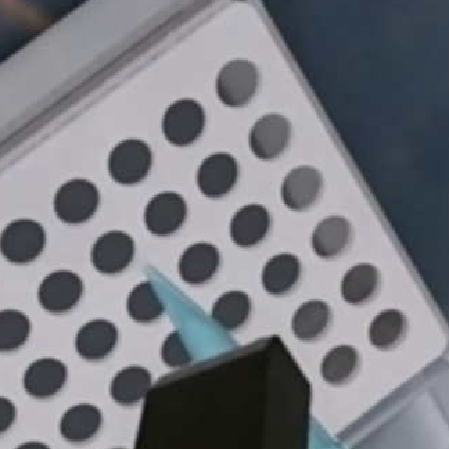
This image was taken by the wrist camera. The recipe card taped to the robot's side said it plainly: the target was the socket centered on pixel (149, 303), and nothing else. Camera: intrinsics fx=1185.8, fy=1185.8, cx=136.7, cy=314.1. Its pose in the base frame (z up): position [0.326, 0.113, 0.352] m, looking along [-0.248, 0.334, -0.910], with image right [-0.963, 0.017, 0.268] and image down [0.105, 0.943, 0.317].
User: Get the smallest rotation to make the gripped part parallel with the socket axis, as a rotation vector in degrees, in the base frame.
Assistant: [4, 0, 0]
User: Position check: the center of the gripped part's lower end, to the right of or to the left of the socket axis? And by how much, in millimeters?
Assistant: left, 0.8 mm
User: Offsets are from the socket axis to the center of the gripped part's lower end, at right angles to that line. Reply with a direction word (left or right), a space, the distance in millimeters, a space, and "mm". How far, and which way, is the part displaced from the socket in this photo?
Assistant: left 0.8 mm
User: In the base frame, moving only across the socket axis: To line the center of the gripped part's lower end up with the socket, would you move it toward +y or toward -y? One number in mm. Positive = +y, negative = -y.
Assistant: +6.5
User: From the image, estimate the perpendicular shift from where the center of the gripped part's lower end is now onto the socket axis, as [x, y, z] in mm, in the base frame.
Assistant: [-0.7, 6.5, 0.0]
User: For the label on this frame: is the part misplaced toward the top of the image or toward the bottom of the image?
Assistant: Top
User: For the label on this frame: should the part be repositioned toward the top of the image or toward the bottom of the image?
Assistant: Bottom
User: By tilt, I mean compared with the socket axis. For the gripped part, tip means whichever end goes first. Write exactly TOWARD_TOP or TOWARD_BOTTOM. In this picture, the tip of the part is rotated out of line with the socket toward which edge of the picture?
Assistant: TOWARD_TOP
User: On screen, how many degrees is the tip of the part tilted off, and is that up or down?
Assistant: 4°, up
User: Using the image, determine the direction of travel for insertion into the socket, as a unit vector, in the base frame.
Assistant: [0.00, 0.00, -1.00]
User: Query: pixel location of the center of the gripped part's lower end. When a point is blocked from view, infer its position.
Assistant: [147, 268]
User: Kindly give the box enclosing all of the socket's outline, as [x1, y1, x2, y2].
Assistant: [126, 280, 172, 325]
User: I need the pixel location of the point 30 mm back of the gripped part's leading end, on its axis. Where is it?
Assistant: [209, 342]
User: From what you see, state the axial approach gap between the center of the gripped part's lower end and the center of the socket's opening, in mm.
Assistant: 1.5 mm
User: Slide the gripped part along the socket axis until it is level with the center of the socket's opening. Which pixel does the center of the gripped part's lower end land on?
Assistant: [145, 265]
